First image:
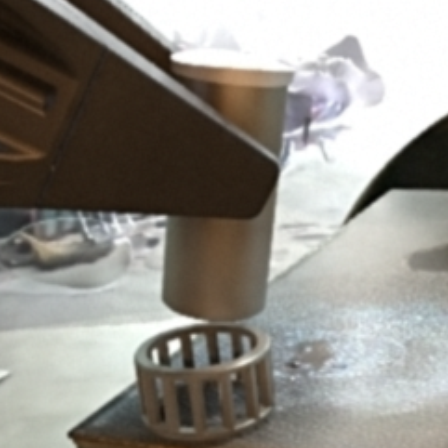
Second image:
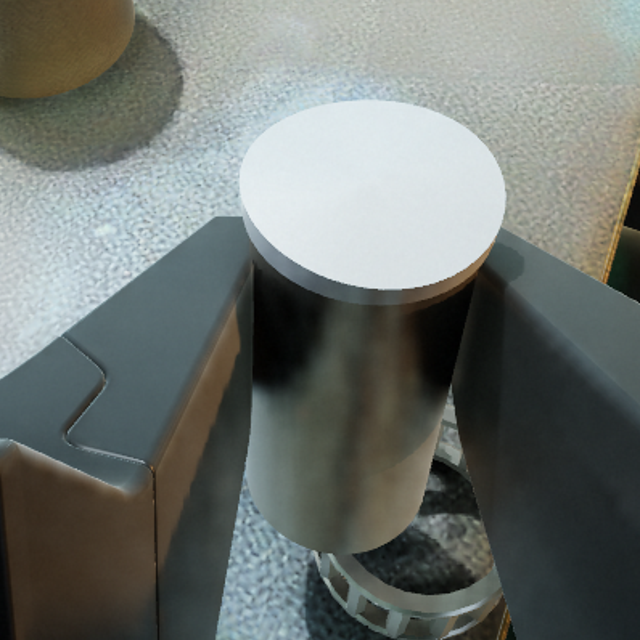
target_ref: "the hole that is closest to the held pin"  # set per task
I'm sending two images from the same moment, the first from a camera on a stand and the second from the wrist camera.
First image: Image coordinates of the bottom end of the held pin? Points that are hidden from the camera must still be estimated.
(213, 303)
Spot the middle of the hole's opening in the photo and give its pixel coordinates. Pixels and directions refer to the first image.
(202, 345)
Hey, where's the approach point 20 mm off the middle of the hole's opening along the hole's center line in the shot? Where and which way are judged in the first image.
(189, 239)
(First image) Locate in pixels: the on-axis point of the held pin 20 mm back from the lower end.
(222, 202)
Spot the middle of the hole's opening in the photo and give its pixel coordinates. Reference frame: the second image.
(422, 500)
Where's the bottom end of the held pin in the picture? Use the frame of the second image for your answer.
(335, 471)
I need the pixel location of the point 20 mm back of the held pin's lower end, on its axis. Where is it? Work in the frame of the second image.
(348, 366)
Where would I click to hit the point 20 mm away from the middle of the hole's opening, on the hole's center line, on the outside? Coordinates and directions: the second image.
(444, 435)
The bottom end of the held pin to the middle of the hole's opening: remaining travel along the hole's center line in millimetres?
4.6 mm
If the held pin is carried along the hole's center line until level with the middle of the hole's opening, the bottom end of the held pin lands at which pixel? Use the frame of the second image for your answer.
(333, 485)
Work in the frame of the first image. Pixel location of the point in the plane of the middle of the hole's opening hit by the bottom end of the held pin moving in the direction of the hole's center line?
(216, 325)
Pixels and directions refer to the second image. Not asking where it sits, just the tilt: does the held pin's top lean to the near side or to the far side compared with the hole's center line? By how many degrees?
11° to the far side
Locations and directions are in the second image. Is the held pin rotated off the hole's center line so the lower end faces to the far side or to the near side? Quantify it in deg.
11° to the near side
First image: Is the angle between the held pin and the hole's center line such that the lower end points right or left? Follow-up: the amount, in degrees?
10° left
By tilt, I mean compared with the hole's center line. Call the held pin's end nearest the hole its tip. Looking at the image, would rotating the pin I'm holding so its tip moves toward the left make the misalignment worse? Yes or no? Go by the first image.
Yes
